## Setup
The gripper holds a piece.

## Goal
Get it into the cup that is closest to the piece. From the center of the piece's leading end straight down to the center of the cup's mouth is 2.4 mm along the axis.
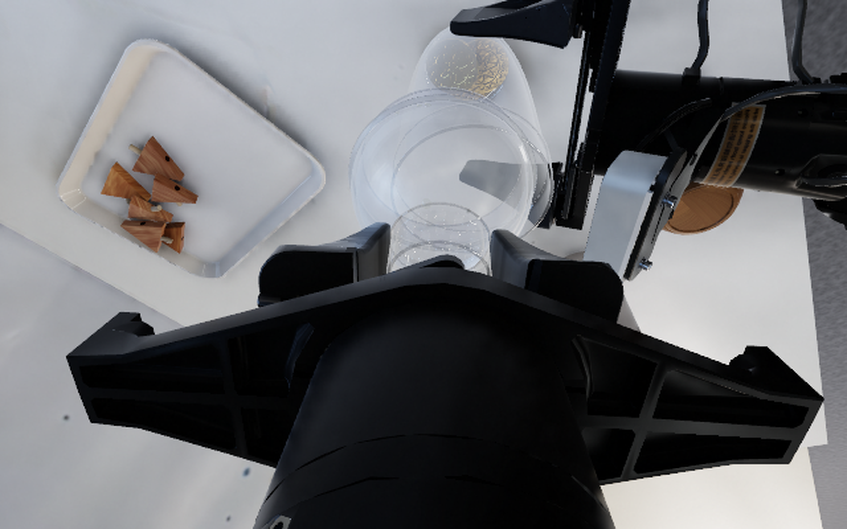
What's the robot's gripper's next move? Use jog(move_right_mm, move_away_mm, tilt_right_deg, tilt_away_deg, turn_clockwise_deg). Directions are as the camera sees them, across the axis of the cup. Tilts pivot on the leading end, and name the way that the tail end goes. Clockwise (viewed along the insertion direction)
jog(14.3, 22.2, 0, 1, 0)
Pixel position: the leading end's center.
(442, 165)
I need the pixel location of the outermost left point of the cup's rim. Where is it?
(393, 198)
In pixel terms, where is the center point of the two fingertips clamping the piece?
(439, 252)
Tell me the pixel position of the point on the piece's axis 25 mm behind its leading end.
(441, 197)
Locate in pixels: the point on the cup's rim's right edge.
(549, 196)
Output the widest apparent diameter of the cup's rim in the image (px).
158
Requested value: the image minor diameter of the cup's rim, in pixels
123
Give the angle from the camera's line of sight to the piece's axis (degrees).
34
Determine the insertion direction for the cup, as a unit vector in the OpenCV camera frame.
[0.05, -0.74, 0.67]
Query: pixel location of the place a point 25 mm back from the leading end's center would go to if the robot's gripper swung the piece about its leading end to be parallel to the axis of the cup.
(441, 198)
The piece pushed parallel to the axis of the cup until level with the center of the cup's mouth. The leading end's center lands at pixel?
(442, 162)
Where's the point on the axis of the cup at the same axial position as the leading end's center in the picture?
(470, 200)
